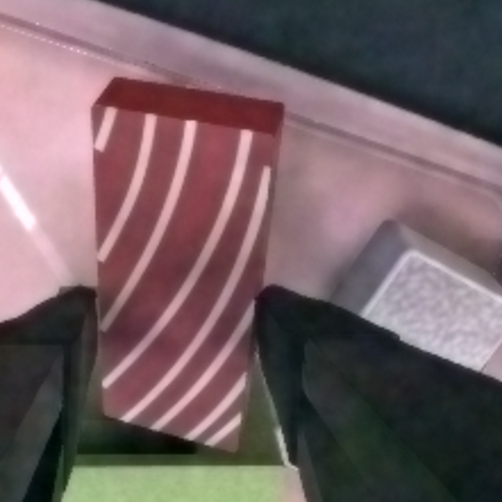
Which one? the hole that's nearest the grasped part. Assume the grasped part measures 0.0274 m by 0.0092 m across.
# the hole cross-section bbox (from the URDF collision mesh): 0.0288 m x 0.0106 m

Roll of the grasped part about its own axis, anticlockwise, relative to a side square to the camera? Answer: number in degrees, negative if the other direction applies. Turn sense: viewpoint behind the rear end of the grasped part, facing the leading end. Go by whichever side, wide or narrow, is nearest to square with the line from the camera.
-14

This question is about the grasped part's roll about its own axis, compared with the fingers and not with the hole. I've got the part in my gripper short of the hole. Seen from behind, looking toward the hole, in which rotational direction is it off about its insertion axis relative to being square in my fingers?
Clockwise

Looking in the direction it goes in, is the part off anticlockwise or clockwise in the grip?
clockwise

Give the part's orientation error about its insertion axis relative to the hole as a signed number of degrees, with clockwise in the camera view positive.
17°

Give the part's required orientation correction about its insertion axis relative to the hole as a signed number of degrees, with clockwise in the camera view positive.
-17°

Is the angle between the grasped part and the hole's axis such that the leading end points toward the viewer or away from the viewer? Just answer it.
Away

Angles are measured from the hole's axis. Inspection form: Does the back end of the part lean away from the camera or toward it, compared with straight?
The back end leans 17° toward the camera.

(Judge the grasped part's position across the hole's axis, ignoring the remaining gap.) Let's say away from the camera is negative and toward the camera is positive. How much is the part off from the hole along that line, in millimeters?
-1.8 mm

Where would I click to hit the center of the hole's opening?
[123, 436]

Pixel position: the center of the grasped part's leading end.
[175, 416]

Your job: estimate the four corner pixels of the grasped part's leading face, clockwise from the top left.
[118, 382], [246, 415], [237, 454], [103, 417]

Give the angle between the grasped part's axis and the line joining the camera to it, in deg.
37°

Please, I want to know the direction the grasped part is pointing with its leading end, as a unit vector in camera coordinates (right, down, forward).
[-0.02, 0.82, 0.57]

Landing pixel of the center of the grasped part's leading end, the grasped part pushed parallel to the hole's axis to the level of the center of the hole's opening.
[175, 430]

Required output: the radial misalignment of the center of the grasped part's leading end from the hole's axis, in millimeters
10.4 mm
